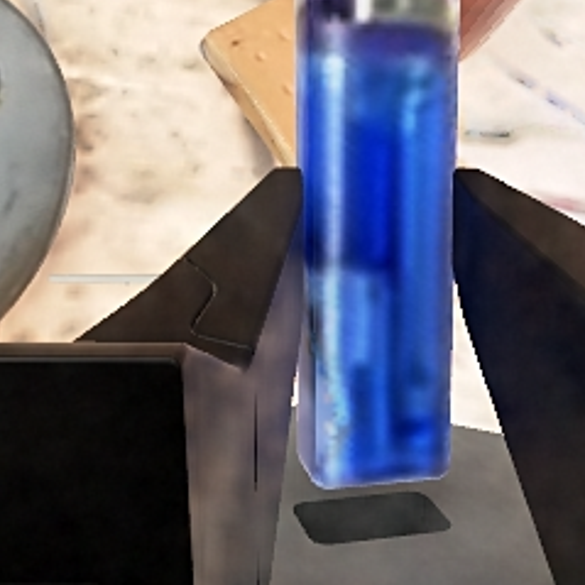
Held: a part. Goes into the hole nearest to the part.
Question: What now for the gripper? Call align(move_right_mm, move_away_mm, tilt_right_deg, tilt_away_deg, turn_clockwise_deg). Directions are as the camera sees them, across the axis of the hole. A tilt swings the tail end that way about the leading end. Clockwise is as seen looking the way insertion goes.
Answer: align(0.0, 0.5, 2, 0, -2)
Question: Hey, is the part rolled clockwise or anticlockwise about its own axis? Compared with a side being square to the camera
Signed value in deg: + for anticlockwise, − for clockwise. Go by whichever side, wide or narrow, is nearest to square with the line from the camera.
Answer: 16
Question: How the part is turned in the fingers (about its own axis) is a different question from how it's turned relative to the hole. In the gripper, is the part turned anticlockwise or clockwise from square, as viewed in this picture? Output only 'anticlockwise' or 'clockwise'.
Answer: anticlockwise
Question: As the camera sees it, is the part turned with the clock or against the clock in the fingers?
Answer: against
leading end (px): (372, 471)
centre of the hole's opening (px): (371, 516)
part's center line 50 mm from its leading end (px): (374, 138)
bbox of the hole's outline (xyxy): [292, 491, 451, 544]
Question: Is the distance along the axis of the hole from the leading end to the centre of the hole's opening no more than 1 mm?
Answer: no
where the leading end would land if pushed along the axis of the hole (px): (370, 518)
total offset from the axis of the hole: 0 mm
